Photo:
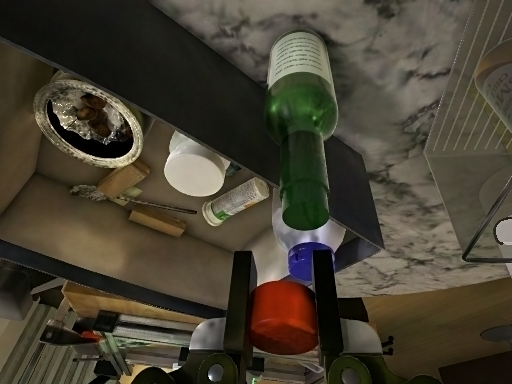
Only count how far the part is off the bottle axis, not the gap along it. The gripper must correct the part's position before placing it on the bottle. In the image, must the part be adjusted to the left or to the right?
To the right
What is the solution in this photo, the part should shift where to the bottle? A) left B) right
B
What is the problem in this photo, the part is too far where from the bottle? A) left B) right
A
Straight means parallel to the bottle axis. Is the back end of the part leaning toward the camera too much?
Yes
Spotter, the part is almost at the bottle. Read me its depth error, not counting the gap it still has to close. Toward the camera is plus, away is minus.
+5 mm
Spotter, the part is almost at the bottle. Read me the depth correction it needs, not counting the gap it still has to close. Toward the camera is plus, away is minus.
-5 mm
